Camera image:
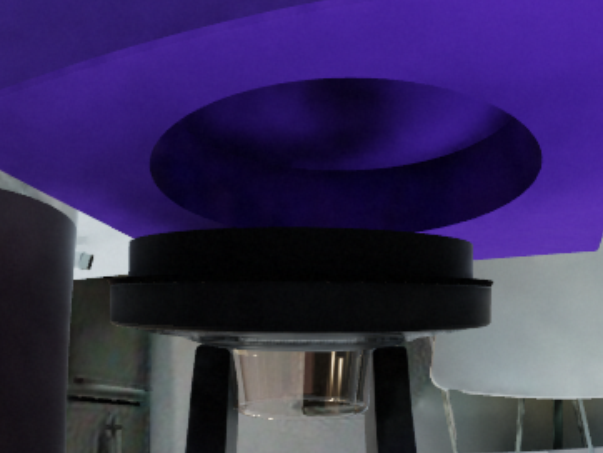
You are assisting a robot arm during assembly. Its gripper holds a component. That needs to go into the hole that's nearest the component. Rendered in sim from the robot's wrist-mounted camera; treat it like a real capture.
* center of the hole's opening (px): x=346, y=179
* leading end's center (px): x=300, y=245
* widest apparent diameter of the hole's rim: 393 px
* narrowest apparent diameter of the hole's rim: 160 px
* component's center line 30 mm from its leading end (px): x=300, y=392
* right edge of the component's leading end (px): x=468, y=248
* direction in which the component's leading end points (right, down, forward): [0.01, -1.00, -0.02]
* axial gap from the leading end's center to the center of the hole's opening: 14.6 mm
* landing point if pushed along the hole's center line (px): x=301, y=179

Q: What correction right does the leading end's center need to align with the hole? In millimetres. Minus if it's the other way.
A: +9.4

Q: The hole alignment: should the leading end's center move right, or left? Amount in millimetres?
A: right, 9.4 mm

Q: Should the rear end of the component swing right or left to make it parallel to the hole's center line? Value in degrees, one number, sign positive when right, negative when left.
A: +0.9

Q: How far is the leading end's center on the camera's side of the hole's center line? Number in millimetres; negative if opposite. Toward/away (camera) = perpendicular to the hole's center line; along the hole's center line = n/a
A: +0.2

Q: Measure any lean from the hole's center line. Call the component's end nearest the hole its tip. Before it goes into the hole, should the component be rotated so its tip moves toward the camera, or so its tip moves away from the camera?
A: It should be rotated so its tip moves away from the camera.

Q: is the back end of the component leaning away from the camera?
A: yes
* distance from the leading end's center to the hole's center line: 9.4 mm
